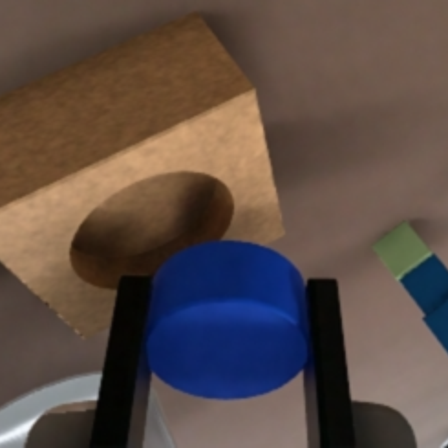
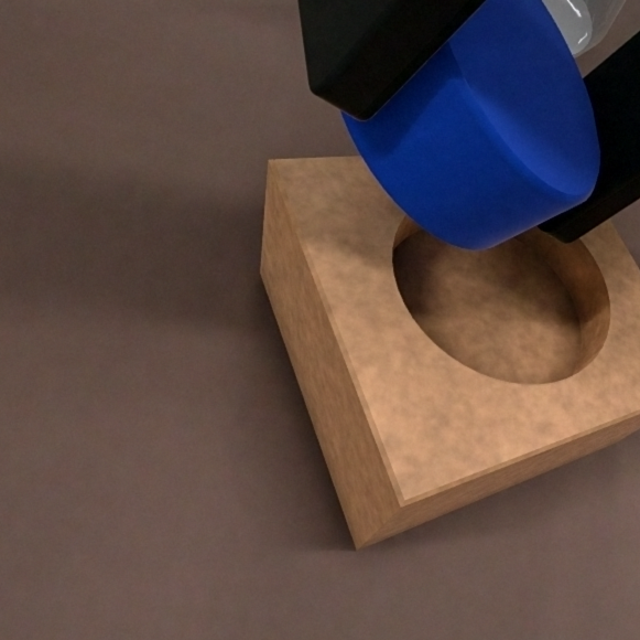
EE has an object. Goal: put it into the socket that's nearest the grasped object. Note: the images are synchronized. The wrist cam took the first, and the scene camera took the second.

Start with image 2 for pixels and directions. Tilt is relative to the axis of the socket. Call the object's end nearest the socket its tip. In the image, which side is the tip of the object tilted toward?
Left
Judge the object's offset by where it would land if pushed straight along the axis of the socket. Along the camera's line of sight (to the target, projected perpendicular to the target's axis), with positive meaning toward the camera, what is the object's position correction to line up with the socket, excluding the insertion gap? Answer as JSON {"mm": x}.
{"mm": 8.0}
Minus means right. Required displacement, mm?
-20.2 mm
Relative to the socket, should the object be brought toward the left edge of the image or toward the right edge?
It should be brought toward the right edge.
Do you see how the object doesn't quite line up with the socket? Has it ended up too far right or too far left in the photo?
It's ended up too far left.
